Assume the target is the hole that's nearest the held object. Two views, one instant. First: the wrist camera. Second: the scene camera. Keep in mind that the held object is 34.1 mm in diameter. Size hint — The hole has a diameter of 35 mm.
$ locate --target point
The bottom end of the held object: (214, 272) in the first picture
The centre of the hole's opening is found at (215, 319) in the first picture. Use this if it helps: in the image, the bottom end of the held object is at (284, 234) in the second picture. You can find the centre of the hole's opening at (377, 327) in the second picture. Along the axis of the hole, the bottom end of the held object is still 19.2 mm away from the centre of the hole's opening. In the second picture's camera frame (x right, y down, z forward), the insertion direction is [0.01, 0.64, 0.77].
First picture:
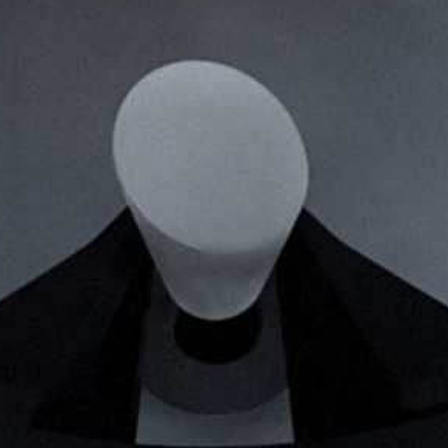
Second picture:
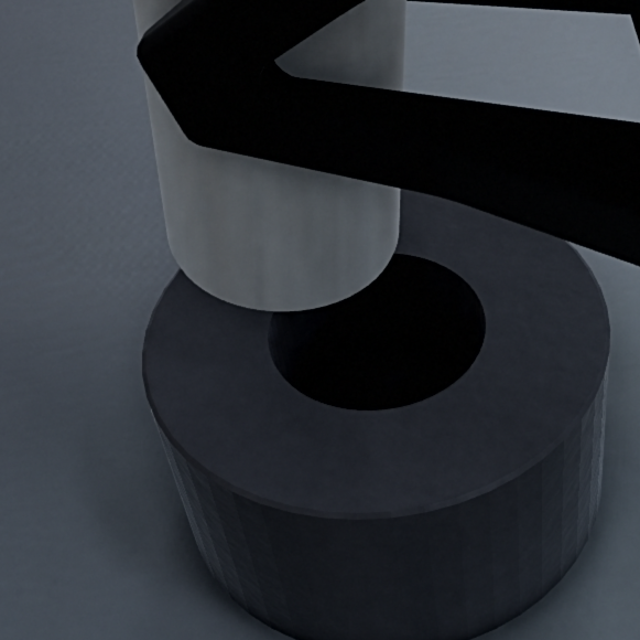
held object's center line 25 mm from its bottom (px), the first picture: (214, 252)
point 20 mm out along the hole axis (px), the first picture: (215, 305)
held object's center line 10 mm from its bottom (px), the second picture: (282, 182)
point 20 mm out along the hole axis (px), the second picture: (364, 234)
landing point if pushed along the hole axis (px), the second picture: (302, 324)
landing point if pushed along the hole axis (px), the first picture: (214, 289)
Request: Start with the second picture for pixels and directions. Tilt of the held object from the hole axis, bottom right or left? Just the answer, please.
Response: left
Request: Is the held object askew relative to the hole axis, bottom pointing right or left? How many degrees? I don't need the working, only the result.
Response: 5.8° left
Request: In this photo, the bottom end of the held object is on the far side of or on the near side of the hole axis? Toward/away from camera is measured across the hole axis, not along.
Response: far side
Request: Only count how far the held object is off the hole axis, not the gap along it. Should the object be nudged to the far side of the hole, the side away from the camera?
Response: No
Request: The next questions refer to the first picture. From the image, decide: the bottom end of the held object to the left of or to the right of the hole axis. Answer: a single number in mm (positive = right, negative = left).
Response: 0
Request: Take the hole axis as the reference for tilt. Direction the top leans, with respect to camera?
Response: Toward the camera.
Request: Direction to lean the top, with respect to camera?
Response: Away from the camera.
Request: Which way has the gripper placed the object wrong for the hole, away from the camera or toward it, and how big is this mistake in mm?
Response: Away from the camera, 12 mm.
